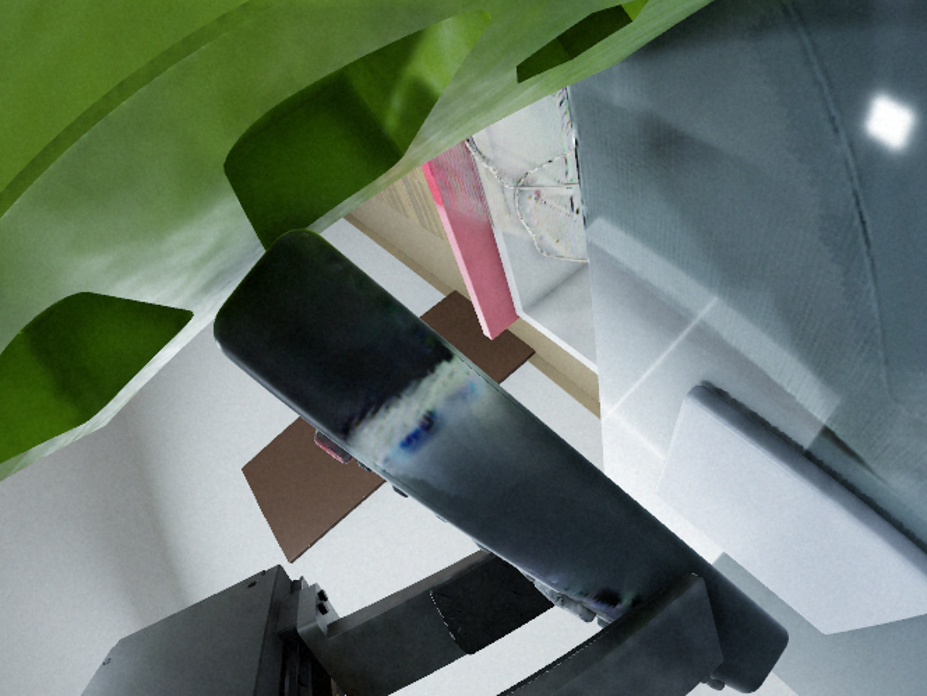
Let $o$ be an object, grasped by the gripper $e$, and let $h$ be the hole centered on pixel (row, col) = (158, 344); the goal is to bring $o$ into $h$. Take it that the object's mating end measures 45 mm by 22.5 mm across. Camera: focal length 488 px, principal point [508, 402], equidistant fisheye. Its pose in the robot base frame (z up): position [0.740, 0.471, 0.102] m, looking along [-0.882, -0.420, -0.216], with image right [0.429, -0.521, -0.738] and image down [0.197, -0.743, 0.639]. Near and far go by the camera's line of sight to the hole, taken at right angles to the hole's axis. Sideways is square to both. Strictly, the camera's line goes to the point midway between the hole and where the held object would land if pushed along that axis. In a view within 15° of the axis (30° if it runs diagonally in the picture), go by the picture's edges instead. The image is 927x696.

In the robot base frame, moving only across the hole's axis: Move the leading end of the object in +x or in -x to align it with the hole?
+x

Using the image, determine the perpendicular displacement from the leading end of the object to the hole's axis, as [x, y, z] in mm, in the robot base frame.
[33.3, 2.6, -18.3]

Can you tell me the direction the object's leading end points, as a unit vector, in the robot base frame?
[-0.14, 0.96, 0.22]

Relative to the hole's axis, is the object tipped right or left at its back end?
Right

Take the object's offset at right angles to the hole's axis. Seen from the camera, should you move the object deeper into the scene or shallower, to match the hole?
Shallower

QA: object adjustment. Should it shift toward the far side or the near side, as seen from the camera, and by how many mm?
Near side, 31.8 mm

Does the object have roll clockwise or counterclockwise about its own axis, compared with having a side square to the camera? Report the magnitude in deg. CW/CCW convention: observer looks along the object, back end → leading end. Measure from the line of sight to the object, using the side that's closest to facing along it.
Clockwise, 2.2°

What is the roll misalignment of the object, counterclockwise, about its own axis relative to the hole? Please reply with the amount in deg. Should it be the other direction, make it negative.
-1.8
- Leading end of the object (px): [262, 292]
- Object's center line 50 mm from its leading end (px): [468, 456]
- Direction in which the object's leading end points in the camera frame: [-0.73, -0.60, -0.33]
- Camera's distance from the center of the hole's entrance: 6.2 cm
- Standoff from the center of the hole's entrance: 3.1 mm
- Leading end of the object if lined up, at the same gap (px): [358, 177]
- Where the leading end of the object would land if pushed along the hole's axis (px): [252, 279]
